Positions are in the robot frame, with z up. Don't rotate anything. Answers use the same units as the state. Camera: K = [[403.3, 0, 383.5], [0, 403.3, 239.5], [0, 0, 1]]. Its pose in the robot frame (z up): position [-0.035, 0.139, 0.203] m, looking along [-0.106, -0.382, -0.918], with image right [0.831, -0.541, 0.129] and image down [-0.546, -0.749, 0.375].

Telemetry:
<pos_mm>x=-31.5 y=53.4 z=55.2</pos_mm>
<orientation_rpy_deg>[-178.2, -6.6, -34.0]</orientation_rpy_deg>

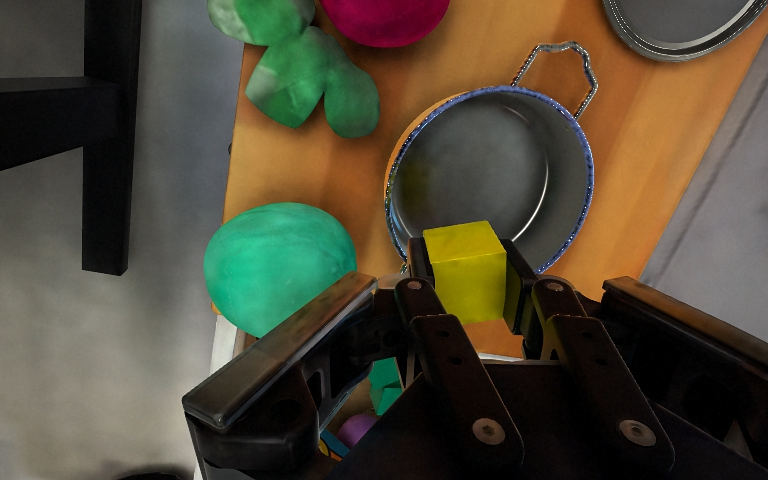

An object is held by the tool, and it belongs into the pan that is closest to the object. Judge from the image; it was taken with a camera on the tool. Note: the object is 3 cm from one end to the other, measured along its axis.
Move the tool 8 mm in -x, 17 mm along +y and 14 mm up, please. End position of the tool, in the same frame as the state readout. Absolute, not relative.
x=-39.5 y=70.4 z=69.2
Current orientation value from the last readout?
[-178.2, -6.6, -34.0]
